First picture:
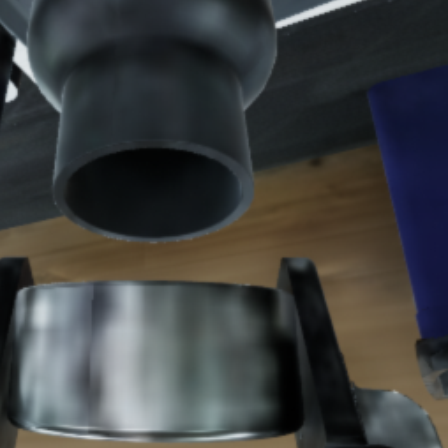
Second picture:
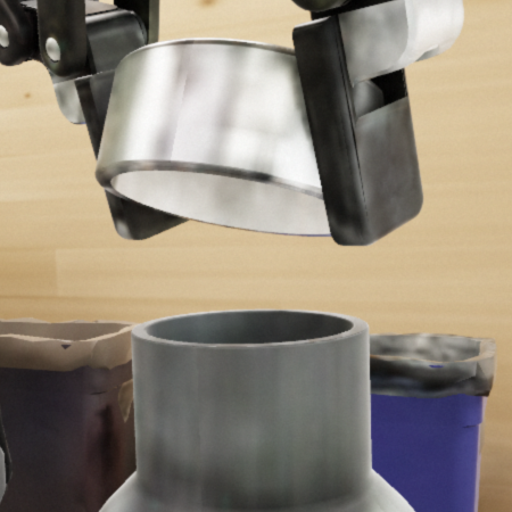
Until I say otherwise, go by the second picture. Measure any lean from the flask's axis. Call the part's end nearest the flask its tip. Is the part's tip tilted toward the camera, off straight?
Yes.
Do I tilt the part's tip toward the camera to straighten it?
No.
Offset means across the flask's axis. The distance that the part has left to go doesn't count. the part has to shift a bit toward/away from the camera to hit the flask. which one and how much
away, 2.6 mm
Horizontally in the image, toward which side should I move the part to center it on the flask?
The right.
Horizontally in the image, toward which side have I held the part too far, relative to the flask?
The left.
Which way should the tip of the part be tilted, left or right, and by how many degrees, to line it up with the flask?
Right, 12 degrees
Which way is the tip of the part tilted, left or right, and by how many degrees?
Left, 12 degrees
